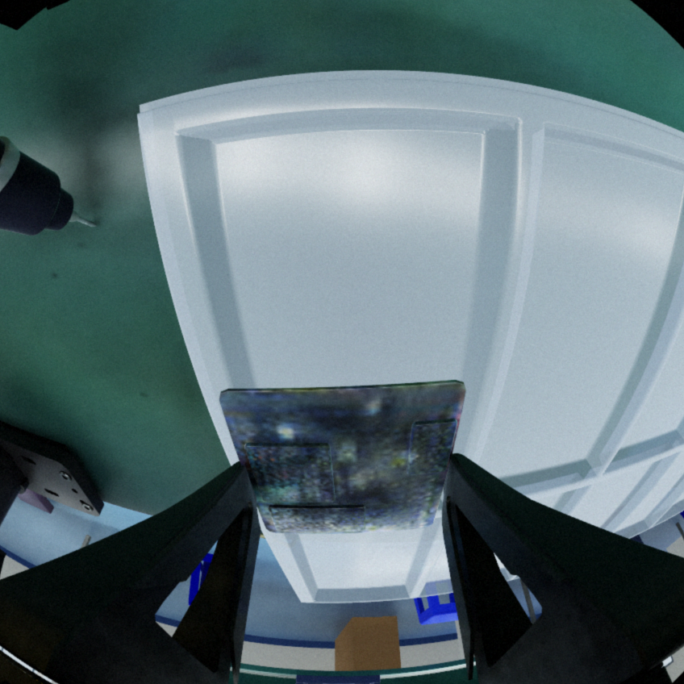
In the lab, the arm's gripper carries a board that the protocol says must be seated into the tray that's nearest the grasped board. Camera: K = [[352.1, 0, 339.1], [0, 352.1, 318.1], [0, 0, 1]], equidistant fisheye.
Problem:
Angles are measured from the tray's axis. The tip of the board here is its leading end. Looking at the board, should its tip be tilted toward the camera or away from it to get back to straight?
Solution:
toward
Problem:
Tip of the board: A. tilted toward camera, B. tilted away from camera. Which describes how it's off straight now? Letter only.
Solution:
B
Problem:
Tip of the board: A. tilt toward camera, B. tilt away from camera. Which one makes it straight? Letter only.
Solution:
A
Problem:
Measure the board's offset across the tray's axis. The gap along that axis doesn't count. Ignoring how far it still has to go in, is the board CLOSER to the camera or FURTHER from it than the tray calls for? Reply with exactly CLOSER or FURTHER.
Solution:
FURTHER
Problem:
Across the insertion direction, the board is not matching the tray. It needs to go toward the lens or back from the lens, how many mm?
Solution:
Toward the lens, 4.0 mm.
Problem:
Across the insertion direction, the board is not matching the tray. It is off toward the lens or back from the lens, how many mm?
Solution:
Back from the lens, 4.0 mm.
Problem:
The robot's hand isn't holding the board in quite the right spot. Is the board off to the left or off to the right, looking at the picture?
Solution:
It's off to the left.
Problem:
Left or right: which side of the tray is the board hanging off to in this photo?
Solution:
left
